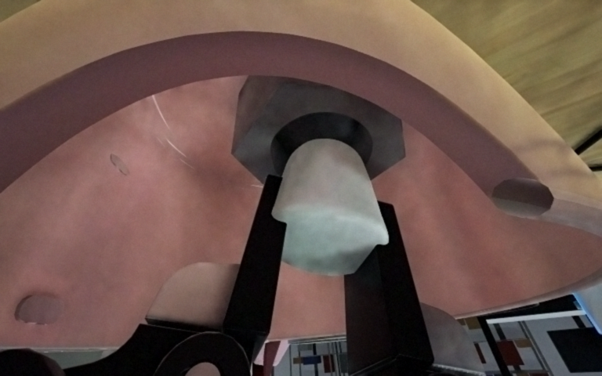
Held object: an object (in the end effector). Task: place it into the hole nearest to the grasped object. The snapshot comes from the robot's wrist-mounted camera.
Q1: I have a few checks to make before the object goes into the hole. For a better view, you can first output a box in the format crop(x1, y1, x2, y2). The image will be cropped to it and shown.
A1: crop(190, 40, 460, 310)
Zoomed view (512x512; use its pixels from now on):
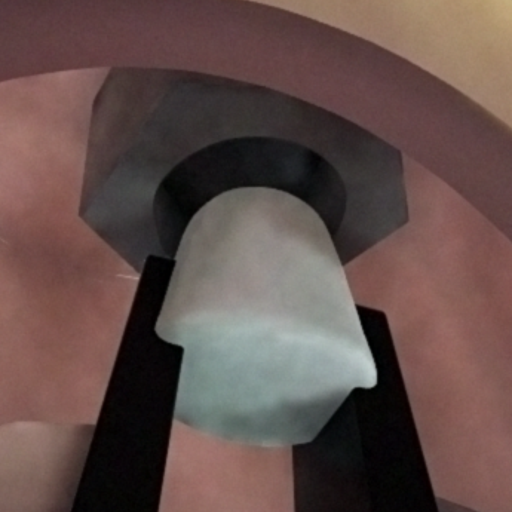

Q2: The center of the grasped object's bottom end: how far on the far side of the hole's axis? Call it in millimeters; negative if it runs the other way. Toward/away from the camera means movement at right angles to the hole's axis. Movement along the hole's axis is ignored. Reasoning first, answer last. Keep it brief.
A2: Leading end at (256, 255), hole at (251, 221)
Gap along the axis ≈ 5.4 mm
Pushed straight in, it lands at (252, 231)
Its miss has a component of 10.8 px farther from the camera
Scale that way ≈ 3.68 px/mm
Offset = 10.8 / 3.68 = 2.9 mm
Answer: +2.9

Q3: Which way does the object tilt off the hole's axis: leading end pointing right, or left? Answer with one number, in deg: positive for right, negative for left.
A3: +6

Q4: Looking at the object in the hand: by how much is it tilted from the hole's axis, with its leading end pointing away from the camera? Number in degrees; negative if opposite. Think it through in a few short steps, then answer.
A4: If it were straight, the object would be seen about 53° from end-on
It's seen about 37° from end-on
Its tail end leans 53 - 37 = 16° closer to the camera, so its leading end points farther from the camera
Answer: +16
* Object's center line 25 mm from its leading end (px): (255, 369)
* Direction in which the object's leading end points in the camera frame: [0.08, -0.65, 0.76]
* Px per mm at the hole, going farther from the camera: 3.8
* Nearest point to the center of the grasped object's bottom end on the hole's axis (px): (255, 244)
